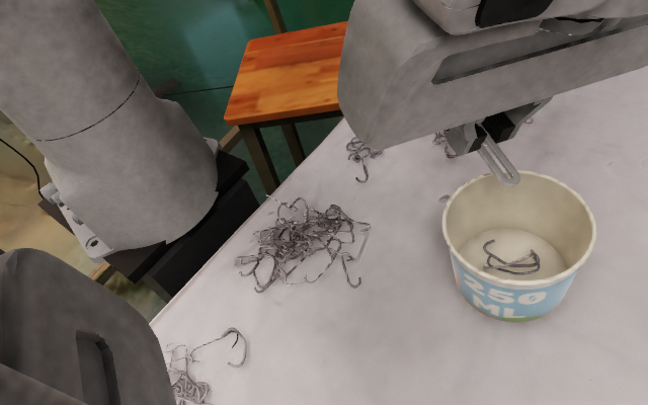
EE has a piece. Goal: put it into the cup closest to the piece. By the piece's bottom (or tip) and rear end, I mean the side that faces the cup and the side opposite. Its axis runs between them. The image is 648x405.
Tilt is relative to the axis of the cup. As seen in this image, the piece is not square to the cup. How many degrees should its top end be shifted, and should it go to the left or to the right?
19 degrees, to the left

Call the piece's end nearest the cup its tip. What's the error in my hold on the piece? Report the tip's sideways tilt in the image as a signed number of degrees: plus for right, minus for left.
-19°

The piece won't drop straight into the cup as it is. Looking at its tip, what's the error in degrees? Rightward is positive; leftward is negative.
-19°

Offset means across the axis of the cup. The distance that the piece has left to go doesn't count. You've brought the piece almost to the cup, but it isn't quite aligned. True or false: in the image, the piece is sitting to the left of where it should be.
True

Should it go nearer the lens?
Yes

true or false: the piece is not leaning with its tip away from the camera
false

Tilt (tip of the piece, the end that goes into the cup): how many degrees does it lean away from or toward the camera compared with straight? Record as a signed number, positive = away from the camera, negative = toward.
5°

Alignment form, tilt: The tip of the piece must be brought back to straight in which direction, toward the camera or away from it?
The tip must be brought back 5° toward the camera.
